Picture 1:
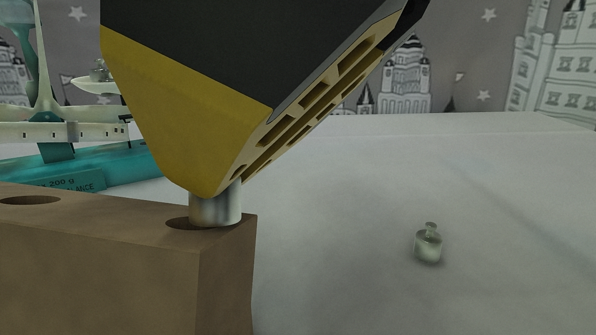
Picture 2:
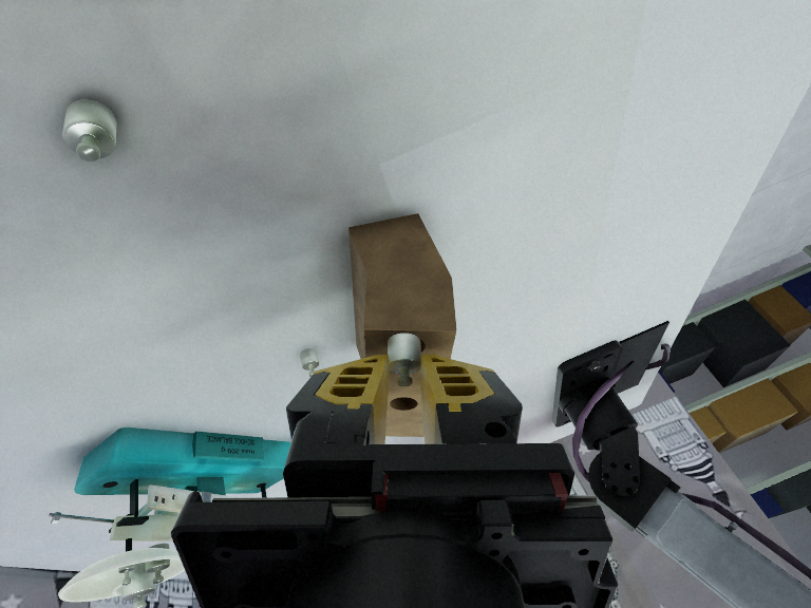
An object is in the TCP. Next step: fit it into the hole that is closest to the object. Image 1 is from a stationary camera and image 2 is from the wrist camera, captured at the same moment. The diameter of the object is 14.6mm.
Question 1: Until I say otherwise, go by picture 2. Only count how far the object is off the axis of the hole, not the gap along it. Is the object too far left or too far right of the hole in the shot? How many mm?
Left, 1.9 mm
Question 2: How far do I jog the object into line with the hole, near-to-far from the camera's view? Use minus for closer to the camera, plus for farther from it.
+5.5 mm
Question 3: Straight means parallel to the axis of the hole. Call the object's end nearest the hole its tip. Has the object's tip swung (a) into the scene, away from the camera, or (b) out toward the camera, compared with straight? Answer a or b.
b
